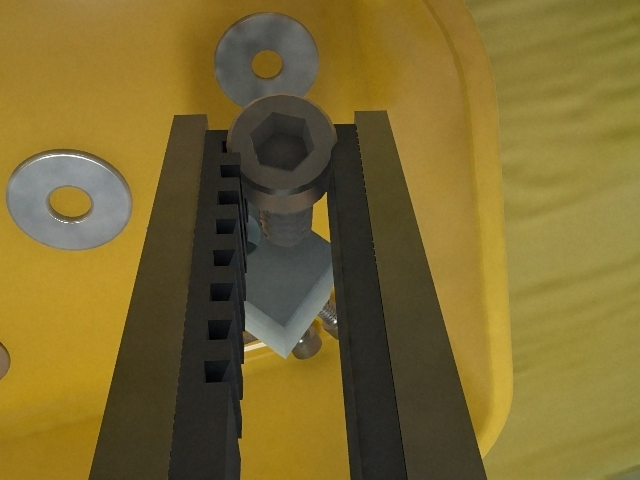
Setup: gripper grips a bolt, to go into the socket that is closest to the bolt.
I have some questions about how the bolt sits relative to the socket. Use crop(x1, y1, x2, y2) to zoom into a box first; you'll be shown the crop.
crop(190, 80, 430, 320)
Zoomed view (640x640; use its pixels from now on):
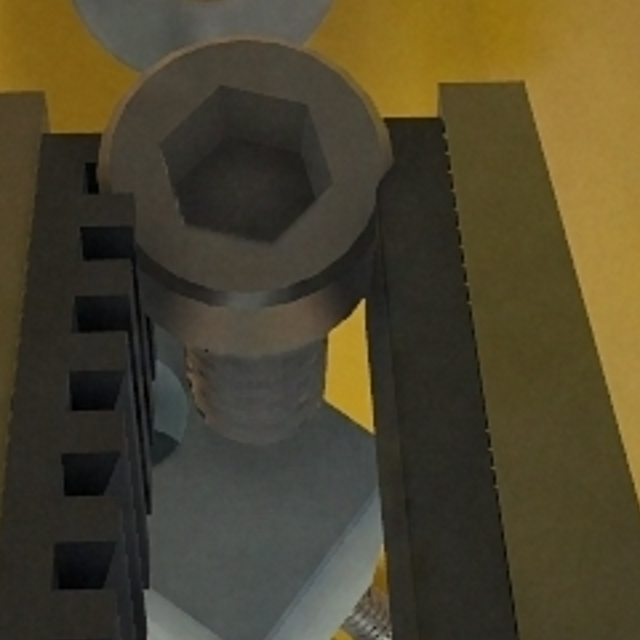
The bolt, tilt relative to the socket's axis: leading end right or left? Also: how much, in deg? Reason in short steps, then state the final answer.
Leading end at (257, 381)
20 mm back along its center line: (250, 245)
If it were straight, that would be at (256, 241)
The difference has a component of 7.0 px left
At about 22.79 px/mm, that's 7.0 / 22.79 = 0.3 mm
Its rear end leans asin(0.3 / 20) = 1° that way, so its leading end points right
Final answer: Right, 1°
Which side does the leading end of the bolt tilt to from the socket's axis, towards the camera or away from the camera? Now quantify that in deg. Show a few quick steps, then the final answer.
If it were straight, the bolt would be seen about 18° from end-on
It's seen about 17° from end-on
Its rear end leans 18 - 17 = 1° towards the camera, so its leading end points away from the camera
Final answer: Away, 1°
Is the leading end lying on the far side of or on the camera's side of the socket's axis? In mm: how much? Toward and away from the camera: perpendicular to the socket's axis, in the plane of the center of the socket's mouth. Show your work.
Leading end at (257, 381), socket at (123, 412)
Gap along the axis ≈ 17.0 mm
Pushed straight in, it lands at (258, 464)
Its miss has a component of 69.0 px towards the camera
Scale that way ≈ 15.29 px/mm
Offset = 69.0 / 15.29 = 4.5 mm
Final answer: Camera's side, 4.5 mm
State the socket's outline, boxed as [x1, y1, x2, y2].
[57, 350, 188, 475]
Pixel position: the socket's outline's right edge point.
(187, 404)
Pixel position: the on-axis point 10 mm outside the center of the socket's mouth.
(111, 362)
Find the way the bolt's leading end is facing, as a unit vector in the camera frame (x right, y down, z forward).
[-0.03, 0.27, 0.96]
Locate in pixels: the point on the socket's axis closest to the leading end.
(101, 321)
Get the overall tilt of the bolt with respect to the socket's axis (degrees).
1°
